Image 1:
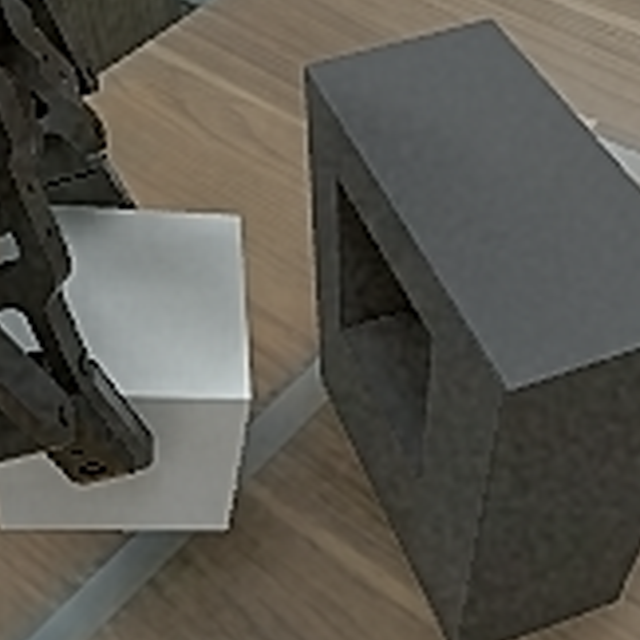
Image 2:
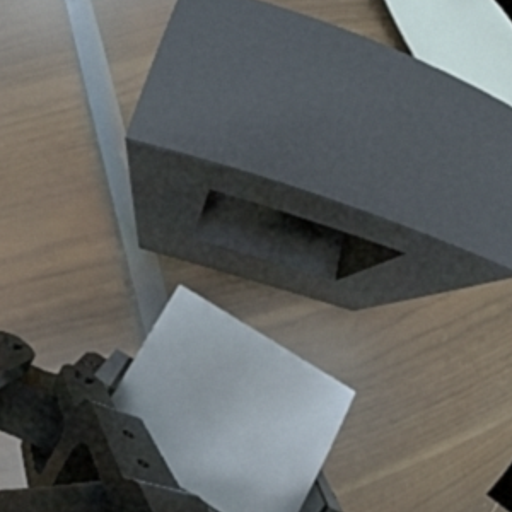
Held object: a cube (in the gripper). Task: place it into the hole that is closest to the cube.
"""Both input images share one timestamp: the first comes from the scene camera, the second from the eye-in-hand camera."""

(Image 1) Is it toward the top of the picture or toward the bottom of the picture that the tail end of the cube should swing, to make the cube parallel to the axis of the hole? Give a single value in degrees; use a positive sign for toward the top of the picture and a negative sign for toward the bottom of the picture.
-19
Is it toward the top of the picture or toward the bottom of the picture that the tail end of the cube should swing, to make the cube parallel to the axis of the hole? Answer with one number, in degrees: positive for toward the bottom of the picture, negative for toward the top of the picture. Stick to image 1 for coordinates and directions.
+19
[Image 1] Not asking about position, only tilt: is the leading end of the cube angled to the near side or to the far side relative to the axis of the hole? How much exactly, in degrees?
0°
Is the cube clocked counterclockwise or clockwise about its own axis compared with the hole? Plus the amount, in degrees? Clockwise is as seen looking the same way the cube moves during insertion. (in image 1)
clockwise, 3°
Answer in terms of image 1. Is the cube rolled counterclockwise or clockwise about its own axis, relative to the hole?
clockwise
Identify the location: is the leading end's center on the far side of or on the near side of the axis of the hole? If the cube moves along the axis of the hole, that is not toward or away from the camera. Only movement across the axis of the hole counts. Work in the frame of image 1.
far side
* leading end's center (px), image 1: (233, 376)
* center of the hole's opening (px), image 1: (379, 333)
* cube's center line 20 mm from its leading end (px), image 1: (164, 374)
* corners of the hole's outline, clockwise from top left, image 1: (336, 175), (432, 337), (420, 483), (340, 329)
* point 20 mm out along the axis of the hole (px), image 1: (315, 352)
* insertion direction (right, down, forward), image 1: [0.94, -0.30, 0.17]
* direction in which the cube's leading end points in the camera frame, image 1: [0.99, 0.03, 0.17]
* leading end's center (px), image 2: (241, 355)
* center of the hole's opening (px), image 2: (285, 243)
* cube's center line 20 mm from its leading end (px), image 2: (215, 403)
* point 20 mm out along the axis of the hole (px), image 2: (272, 295)
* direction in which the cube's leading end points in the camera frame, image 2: [0.48, -0.82, 0.30]
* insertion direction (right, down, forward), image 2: [0.27, -0.96, 0.10]
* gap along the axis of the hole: 4.38 cm
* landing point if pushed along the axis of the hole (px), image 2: (270, 243)
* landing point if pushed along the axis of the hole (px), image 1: (373, 333)
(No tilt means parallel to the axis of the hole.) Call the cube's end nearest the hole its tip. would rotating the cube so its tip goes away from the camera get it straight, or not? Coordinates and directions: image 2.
no
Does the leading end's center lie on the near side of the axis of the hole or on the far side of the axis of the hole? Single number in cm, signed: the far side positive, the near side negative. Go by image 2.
+0.41
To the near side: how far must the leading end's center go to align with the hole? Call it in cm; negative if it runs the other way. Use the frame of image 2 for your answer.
+0.41
